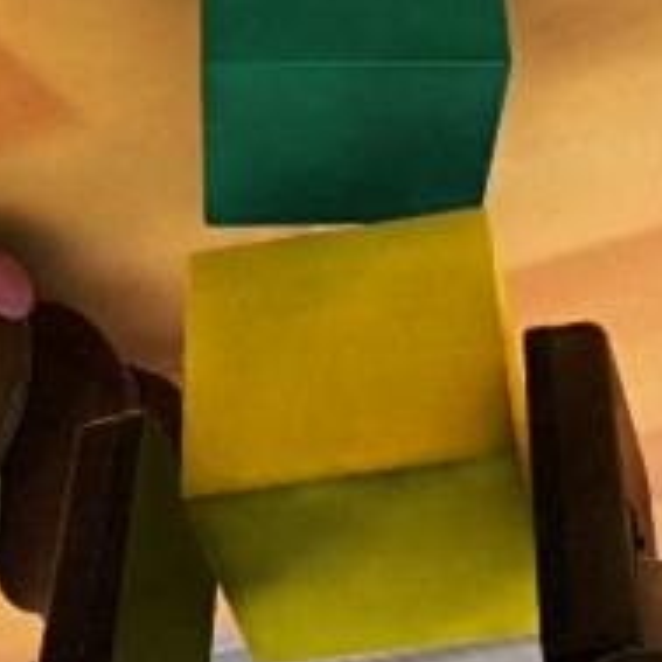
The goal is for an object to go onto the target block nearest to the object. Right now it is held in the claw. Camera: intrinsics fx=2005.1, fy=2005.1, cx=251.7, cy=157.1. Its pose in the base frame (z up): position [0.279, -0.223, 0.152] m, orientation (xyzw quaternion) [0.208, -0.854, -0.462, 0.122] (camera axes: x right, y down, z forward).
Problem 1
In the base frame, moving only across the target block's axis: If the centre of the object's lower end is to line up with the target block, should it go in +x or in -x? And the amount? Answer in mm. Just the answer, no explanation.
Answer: +x, 6.4 mm
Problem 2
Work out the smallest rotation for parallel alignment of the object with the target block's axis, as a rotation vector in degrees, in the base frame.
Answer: [-10, -6, 0]
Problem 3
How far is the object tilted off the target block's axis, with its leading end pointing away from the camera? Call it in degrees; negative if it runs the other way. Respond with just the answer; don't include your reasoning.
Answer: +12
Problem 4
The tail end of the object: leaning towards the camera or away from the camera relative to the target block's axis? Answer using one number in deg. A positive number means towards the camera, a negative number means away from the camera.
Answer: +12
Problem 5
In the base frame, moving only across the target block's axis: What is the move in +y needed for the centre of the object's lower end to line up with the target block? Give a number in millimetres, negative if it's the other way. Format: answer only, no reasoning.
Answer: -9.5
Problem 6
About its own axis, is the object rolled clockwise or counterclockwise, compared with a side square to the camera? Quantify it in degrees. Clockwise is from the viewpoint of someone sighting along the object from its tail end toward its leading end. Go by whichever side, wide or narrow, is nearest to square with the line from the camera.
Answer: Counterclockwise, 8°
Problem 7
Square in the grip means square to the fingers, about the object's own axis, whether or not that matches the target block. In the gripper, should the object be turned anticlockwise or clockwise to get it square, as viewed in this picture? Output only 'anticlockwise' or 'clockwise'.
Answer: anticlockwise
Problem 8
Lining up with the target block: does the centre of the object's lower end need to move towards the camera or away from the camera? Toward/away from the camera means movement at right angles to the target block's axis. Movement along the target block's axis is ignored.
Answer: Towards
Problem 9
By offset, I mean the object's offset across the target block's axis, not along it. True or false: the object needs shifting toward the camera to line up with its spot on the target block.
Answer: True
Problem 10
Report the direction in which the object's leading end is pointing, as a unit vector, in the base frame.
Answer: [-0.11, 0.18, -0.98]
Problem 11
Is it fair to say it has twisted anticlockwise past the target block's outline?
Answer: Yes
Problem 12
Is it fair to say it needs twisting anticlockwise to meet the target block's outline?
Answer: No
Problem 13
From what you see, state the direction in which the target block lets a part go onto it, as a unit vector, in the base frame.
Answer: [0.00, 0.00, -1.00]
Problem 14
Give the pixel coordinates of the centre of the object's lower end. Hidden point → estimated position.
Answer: (362, 323)
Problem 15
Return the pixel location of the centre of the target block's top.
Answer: (349, 152)
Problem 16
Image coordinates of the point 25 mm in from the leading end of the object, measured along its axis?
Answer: (374, 532)
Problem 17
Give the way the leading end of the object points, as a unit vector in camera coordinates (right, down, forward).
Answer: [-0.01, -0.71, 0.71]
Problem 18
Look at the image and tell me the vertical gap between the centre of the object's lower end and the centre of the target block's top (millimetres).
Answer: 13.1 mm
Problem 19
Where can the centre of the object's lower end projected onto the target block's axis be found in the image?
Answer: (355, 266)
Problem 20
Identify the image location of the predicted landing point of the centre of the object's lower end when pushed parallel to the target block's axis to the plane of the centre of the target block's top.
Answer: (356, 211)
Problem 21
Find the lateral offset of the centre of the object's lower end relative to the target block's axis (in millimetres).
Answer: 11.4 mm
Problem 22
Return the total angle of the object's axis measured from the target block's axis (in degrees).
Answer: 12°
